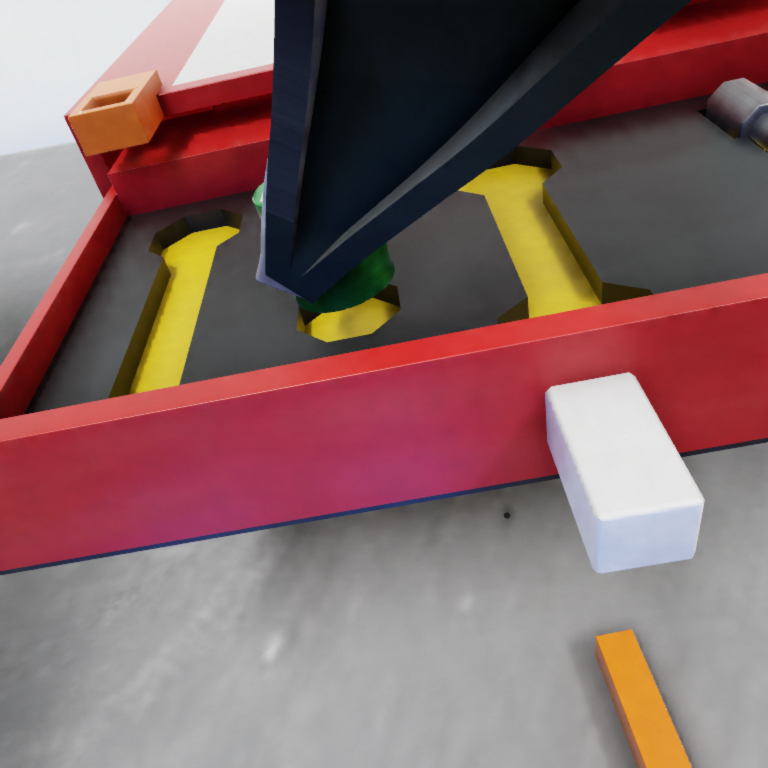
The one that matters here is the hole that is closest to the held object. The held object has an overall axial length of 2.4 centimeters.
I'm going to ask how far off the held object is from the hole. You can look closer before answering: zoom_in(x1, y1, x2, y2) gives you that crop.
zoom_in(240, 190, 500, 450)
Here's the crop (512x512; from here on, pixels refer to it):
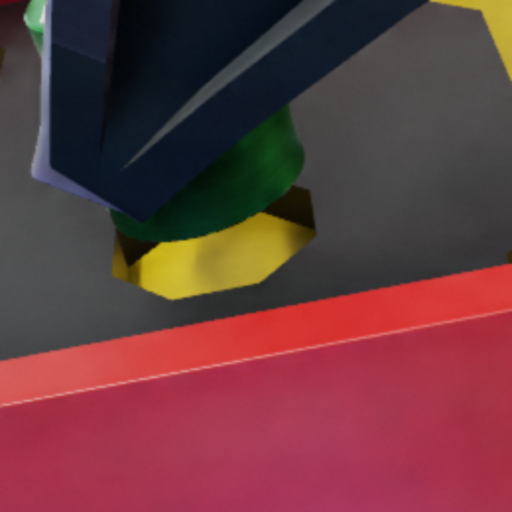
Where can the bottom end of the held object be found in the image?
(207, 184)
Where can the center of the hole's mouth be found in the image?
(212, 232)
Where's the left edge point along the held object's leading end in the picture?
(112, 219)
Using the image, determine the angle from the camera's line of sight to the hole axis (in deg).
58
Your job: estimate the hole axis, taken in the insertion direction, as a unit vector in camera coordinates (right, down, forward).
[0.19, 0.75, 0.63]
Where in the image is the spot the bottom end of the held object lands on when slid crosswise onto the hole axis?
(191, 150)
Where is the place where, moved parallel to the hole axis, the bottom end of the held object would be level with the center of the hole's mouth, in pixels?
(229, 268)
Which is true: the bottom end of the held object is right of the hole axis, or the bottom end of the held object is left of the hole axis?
right
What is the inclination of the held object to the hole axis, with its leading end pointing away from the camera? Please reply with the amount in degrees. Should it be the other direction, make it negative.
-3
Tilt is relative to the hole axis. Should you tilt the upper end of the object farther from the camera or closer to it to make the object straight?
closer
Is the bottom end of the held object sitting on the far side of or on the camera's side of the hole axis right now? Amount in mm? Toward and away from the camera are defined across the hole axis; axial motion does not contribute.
8 mm to the camera's side
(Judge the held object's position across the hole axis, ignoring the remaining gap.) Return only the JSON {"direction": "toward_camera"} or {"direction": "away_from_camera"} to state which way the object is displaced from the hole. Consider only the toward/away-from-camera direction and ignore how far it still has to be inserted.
{"direction": "toward_camera"}
